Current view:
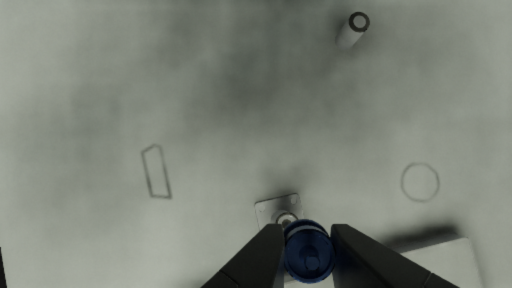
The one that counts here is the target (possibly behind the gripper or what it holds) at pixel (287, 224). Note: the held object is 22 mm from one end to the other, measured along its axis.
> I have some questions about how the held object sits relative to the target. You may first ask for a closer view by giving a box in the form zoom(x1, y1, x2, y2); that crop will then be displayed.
zoom(260, 178, 370, 288)
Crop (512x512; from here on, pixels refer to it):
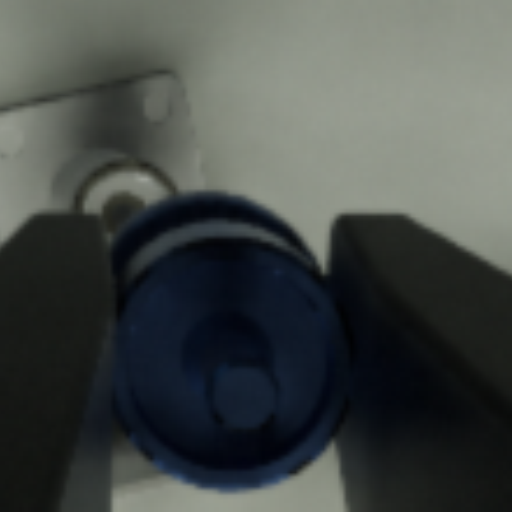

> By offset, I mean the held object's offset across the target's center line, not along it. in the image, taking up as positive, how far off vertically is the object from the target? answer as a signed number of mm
-3.5 mm

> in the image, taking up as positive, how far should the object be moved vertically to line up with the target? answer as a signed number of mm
+3.5 mm

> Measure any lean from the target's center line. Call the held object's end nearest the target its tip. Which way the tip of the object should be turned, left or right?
It should be turned to the left.

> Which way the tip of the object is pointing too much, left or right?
It points too much to the right.

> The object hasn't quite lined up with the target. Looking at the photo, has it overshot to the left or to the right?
It has overshot to the right.

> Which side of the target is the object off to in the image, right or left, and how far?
Right, 1.3 mm

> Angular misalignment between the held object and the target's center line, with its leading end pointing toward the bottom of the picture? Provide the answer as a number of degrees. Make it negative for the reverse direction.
-3

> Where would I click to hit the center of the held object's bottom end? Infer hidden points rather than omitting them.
[206, 310]

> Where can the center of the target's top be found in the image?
[129, 218]

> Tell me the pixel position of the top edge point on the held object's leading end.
[205, 189]

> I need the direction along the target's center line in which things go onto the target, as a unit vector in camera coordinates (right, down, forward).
[-0.08, 0.11, 0.99]

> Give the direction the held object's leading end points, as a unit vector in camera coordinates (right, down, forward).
[0.04, 0.06, 1.00]

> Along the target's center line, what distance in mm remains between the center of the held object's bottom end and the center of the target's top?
Hard to tell from nearly end-on: probably 14 to 29 mm. A look from the side would help.

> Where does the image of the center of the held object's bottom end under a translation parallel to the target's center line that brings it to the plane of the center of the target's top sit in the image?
[147, 266]

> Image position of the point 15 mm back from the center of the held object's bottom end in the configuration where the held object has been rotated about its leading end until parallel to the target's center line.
[261, 351]
